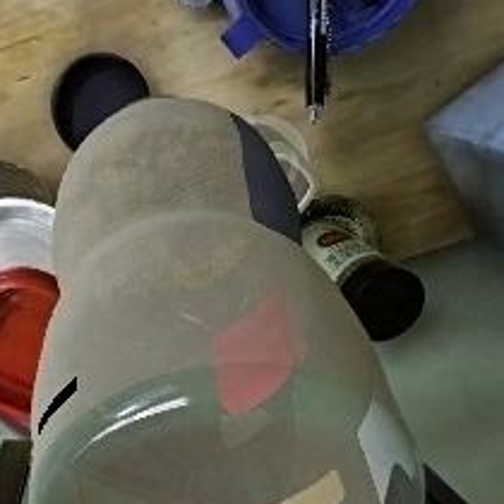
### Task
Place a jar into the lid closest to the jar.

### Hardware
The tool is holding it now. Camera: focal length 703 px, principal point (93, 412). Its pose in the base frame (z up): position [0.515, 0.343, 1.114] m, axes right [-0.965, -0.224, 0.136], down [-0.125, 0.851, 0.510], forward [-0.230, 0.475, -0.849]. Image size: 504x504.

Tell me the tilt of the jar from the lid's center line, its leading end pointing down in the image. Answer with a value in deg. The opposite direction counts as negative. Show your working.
Leading end at (160, 168)
50 mm back along its center line: (169, 226)
If it were straight, that would be at (192, 199)
The difference has a component of 27.2 px down in the image
At about 2.88 px/mm, that's 27.2 / 2.88 = 9.4 mm
Its back end leans asin(9.4 / 50) = 11° that way, so its leading end points up in the image
Answer: -11
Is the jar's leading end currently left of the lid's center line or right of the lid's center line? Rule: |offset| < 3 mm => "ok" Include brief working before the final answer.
Leading end at (160, 168), lid at (102, 109)
Gap along the axis ≈ 193.4 mm
Pushed straight in, it lands at (94, 103)
Its miss has a component of 7.5 px left
Scale that way ≈ 1.55 px/mm
Offset = 7.5 / 1.55 = 4.8 mm
Answer: Left
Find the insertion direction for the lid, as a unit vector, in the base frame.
[0.00, 0.00, -1.00]
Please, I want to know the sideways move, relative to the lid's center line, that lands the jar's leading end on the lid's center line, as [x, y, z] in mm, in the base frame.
[-5.6, 2.5, 0.0]
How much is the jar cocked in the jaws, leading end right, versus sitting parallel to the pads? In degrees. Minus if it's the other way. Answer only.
-1
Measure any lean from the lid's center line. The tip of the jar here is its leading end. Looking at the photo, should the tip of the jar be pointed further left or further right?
It should be pointed further left.
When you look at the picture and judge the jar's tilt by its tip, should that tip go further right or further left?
The tip should go further left.
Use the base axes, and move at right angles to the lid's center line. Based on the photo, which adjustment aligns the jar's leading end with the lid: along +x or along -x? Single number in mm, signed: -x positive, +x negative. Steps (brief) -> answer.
Move right ≈ 4.9 mm, along [-0.97, -0.23, 0.00]
Move down in the image ≈ 3.6 mm, along [-0.23, 0.97, 0.00]
x: 4.9 × -0.97 + 3.6 × -0.23 = -5.6 mm
Answer: 5.6
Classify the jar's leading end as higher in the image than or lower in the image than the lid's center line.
Higher
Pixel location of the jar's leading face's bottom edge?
(156, 232)
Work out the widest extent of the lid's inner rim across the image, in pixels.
101 px
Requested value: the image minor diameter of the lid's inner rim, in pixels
91 px
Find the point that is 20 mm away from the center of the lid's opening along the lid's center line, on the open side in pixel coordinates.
(107, 113)
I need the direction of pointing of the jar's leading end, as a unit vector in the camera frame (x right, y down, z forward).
[0.01, -0.67, 0.74]
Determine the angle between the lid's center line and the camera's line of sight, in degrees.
11°
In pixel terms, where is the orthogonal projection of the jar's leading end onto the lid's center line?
(171, 177)
